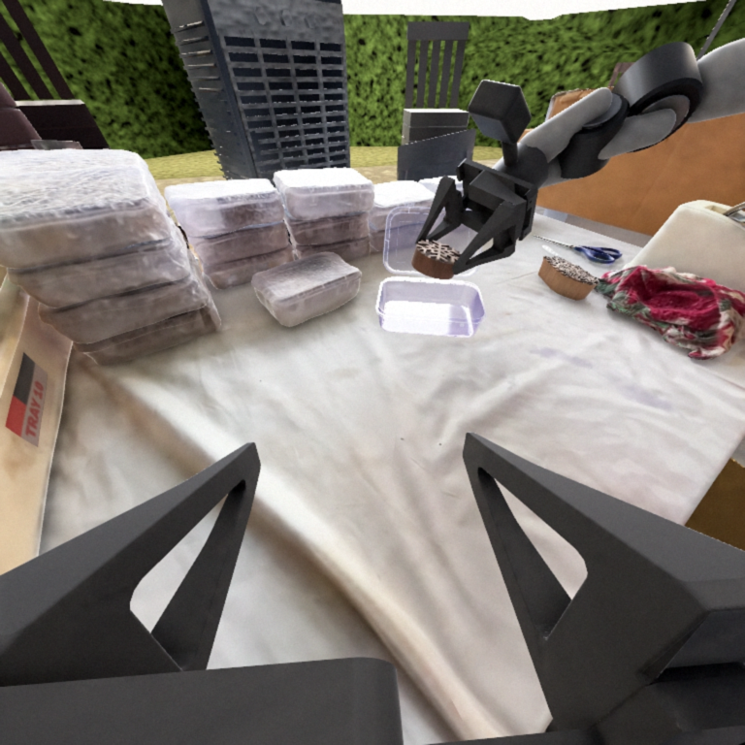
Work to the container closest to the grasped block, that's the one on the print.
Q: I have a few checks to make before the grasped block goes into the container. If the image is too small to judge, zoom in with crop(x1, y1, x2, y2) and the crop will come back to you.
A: crop(310, 200, 520, 410)
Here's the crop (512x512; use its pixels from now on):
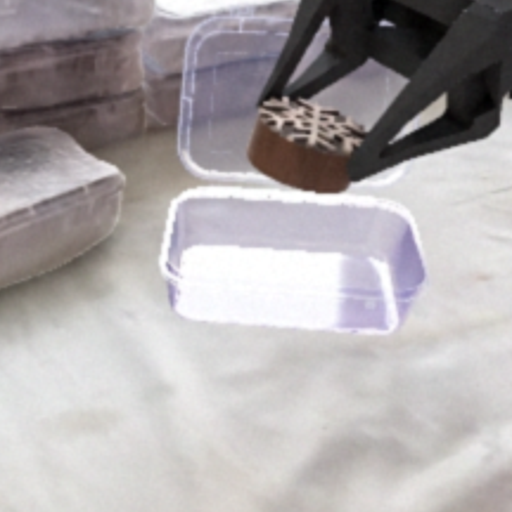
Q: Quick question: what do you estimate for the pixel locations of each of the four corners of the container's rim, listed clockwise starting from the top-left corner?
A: (179, 186), (405, 201), (430, 292), (164, 272)
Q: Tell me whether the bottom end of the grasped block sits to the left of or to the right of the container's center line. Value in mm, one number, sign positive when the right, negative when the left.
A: -4.3
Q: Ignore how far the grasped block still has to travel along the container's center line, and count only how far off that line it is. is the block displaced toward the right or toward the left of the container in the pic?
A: toward the left
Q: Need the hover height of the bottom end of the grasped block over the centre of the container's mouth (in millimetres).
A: 27.4
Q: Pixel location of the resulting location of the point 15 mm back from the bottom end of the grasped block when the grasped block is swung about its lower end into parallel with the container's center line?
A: (302, 138)
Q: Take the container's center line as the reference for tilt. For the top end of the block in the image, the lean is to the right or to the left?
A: right
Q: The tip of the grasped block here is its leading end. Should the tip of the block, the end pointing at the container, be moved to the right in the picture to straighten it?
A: Yes
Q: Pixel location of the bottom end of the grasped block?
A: (297, 167)
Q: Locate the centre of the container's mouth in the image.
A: (293, 234)
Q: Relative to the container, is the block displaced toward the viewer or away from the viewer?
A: Away from the viewer
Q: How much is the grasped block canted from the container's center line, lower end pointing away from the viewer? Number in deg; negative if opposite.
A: -3
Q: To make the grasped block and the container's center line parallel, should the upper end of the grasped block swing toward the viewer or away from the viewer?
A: Toward
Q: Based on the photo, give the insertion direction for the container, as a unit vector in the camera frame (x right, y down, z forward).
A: [0.00, 0.67, 0.75]
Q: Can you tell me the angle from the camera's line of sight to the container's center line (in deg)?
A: 59
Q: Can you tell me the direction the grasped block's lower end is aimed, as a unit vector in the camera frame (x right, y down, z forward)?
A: [-0.16, 0.67, 0.72]
